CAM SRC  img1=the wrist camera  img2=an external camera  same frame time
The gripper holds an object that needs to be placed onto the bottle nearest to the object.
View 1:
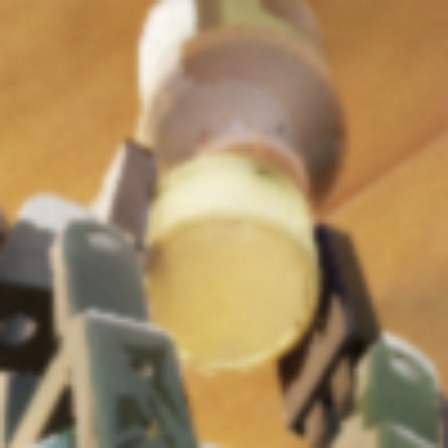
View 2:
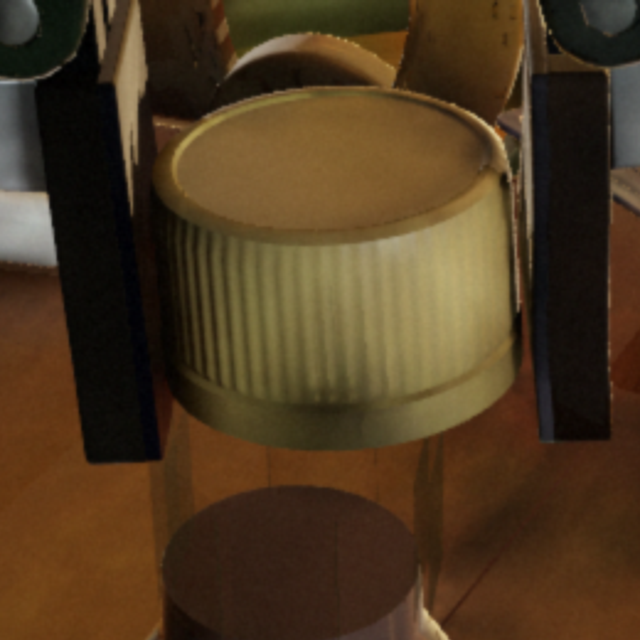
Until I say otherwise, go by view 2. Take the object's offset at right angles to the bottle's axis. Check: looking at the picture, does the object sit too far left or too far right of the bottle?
Too far right
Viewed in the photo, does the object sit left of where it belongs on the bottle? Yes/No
No
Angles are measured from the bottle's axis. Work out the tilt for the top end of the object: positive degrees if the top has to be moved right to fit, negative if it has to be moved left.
+3°
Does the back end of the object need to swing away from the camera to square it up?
No
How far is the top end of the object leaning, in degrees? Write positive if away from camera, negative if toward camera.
+4°
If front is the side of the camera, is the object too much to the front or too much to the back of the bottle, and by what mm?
Too much to the back, 1.7 mm.
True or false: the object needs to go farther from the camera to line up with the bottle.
False
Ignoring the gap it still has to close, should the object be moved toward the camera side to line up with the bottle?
Yes
